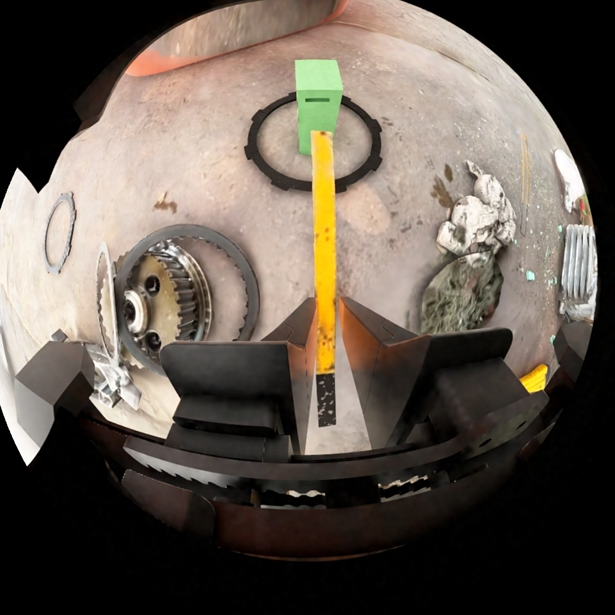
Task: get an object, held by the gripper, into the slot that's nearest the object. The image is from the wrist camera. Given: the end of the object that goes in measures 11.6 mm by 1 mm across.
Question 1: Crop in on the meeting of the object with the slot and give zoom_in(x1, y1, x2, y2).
zoom_in(250, 90, 370, 210)
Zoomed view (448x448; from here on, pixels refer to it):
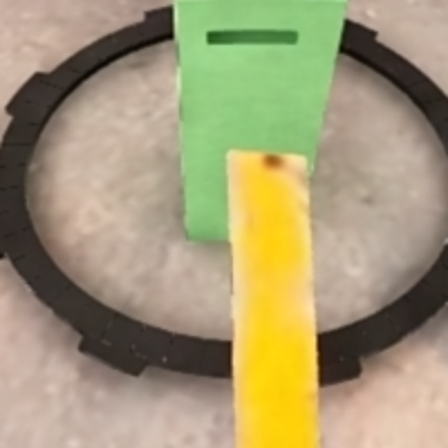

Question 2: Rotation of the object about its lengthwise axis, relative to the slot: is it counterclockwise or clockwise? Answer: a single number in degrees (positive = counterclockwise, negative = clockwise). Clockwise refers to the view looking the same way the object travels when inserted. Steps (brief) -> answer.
Across its leading end, its midline runs from (228, 151) to (305, 157)
Matched to the slot, that would run from (227, 153) to (306, 154)
So it's rolled about 8° clockwise
=> -8

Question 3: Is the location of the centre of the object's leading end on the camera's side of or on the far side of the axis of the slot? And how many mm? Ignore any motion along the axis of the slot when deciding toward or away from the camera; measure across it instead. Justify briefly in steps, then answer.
Leading end at (267, 153), slot at (252, 37)
Gap along the axis ≈ 24.2 mm
Pushed straight in, it lands at (254, 46)
Its miss has a component of 9.7 px away from the camera
Scale that way ≈ 4.0 px/mm
Offset = 9.7 / 4.0 = 2.4 mm
=> Far side, 2.4 mm

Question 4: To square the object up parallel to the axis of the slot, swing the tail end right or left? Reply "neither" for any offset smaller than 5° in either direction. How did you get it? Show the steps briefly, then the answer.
Leading end at (267, 153)
30 mm back along its center line: (276, 331)
If it were straight, that would be at (283, 324)
The difference has a component of 8.5 px left
At about 7.44 px/mm, that's 8.5 / 7.44 = 1.1 mm
Its tail end leans asin(1.1 / 30) = 2° that way, so its leading end points right
=> neither

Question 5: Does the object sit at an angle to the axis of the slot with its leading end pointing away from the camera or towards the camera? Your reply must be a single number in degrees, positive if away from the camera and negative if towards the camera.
-5

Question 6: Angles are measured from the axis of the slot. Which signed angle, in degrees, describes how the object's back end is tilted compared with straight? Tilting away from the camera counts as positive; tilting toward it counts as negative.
+5°

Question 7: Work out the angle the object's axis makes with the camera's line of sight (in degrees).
58°

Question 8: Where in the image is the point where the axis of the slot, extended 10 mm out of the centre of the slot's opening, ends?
(257, 78)

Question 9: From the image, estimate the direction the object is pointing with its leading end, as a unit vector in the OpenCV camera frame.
[-0.03, -0.97, -0.22]
